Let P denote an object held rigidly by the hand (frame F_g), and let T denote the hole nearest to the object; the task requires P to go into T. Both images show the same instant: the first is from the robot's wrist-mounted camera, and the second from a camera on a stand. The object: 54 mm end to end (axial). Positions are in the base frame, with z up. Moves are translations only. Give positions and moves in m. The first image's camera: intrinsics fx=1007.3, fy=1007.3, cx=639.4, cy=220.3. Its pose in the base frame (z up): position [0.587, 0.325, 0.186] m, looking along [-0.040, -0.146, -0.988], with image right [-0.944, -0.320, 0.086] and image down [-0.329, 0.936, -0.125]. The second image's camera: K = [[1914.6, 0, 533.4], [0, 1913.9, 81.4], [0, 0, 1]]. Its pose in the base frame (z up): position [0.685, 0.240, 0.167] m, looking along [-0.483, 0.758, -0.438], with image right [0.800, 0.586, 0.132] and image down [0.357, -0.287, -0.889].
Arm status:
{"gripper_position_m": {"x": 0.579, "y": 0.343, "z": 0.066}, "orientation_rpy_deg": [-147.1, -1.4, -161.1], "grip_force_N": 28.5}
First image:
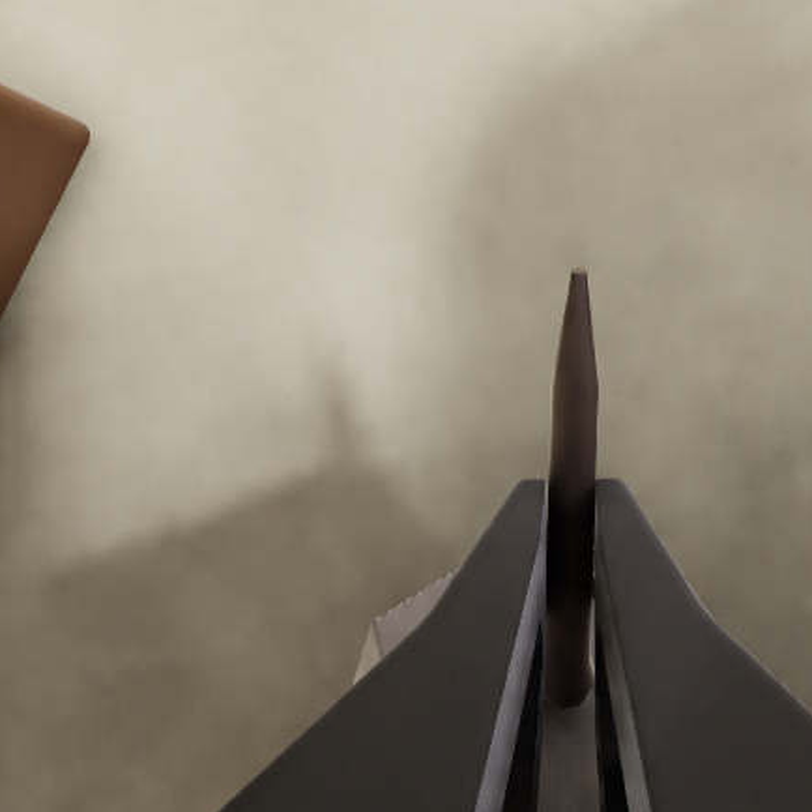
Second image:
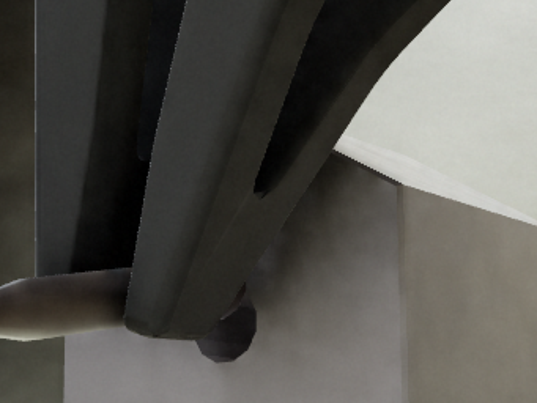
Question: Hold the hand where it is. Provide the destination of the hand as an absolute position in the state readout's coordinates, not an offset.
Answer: {"x": 0.579, "y": 0.343, "z": 0.066}
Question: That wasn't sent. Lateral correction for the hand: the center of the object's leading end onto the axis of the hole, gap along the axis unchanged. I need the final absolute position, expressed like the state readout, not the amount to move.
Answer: {"x": 0.579, "y": 0.341, "z": 0.063}
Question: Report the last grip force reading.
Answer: 28.5 N
